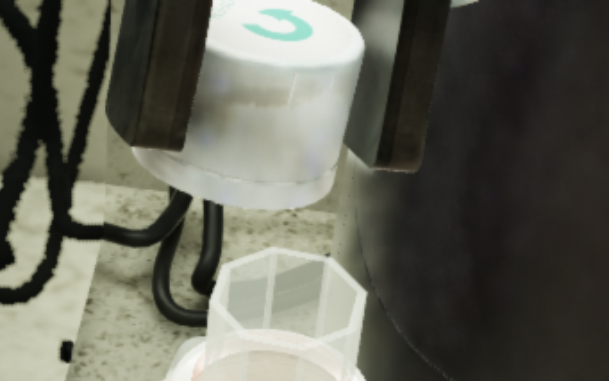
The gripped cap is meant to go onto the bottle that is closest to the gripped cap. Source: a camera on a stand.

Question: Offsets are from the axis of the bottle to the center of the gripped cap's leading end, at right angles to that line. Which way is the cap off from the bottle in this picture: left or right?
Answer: left
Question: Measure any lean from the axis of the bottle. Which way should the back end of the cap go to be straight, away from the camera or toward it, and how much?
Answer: Toward the camera, 12 degrees.
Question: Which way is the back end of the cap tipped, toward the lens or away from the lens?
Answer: Away from the lens
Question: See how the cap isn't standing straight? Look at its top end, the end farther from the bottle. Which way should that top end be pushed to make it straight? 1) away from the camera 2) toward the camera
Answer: 2
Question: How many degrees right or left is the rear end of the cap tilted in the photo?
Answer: 7° right.
